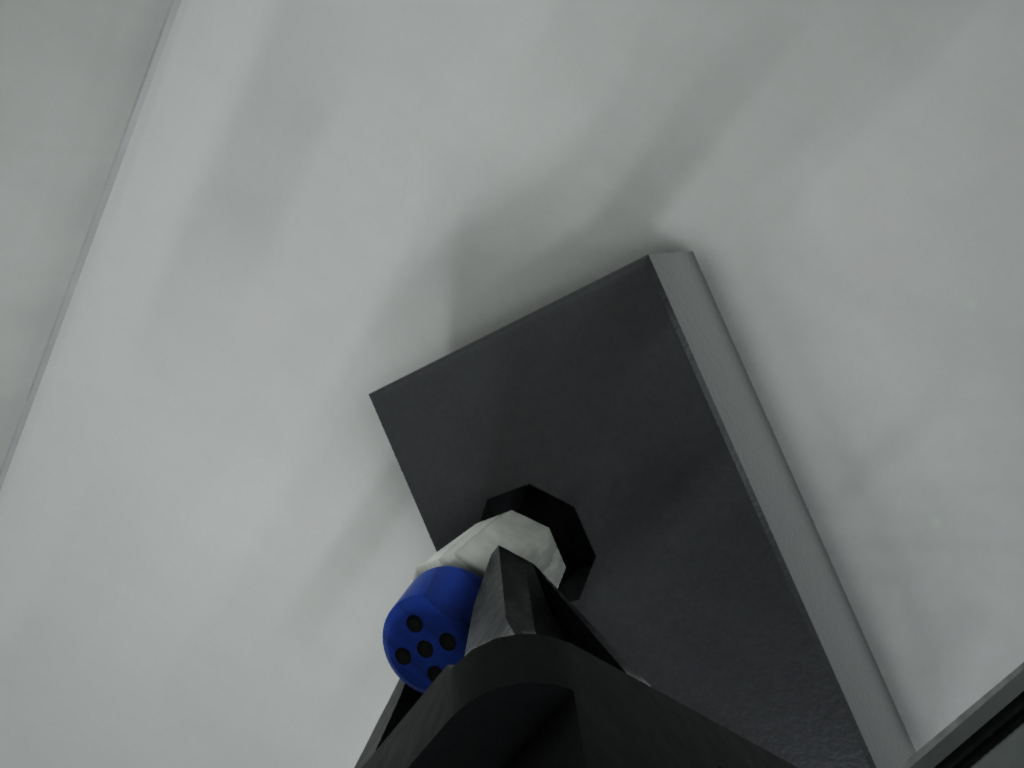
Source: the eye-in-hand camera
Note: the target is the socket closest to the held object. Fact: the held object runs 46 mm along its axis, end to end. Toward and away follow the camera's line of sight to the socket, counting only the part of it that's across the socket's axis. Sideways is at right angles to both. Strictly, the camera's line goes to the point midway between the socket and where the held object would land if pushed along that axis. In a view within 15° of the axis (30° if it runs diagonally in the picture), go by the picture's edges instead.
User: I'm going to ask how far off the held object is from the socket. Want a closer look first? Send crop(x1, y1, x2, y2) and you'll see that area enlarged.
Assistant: crop(350, 348, 770, 768)
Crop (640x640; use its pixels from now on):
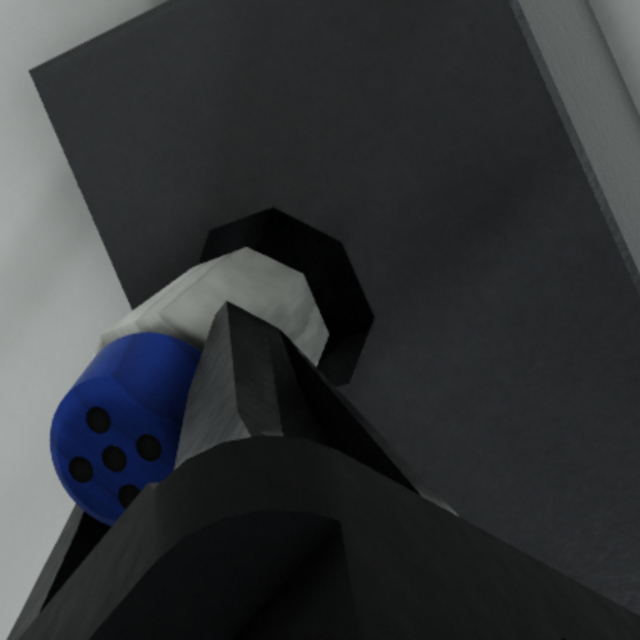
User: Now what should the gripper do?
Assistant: Swing the held object's tail end 8° to the far side, pivoting on its leading end. Move the held object 3 mm to the near side. Then guide it straight in.
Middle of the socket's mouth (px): (278, 305)
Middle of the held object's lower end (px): (252, 324)
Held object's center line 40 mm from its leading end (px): (137, 436)
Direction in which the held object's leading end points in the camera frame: [0.33, -0.10, 0.94]
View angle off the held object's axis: 27°
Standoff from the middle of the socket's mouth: 4 mm
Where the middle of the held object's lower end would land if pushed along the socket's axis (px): (264, 314)
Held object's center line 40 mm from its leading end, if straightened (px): (101, 453)
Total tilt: 8°
